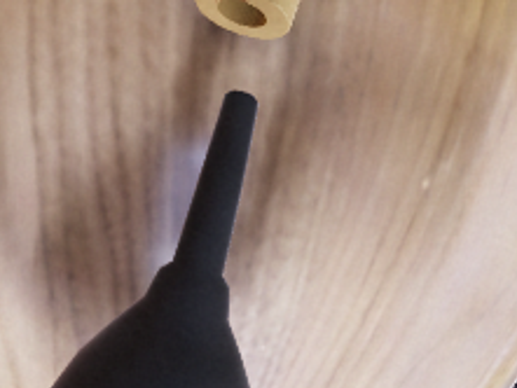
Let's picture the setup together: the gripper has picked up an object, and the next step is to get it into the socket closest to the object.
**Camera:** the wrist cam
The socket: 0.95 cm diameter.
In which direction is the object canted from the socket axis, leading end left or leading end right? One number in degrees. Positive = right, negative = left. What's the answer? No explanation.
-6
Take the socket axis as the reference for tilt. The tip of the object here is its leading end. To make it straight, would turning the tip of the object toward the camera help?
No
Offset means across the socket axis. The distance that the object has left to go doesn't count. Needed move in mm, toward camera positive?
3 mm
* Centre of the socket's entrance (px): x=241, y=13
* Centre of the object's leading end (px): x=242, y=95
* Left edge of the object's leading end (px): x=225, y=90
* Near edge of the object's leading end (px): x=245, y=90
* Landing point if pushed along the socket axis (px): x=266, y=31
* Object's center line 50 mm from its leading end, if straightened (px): x=153, y=328
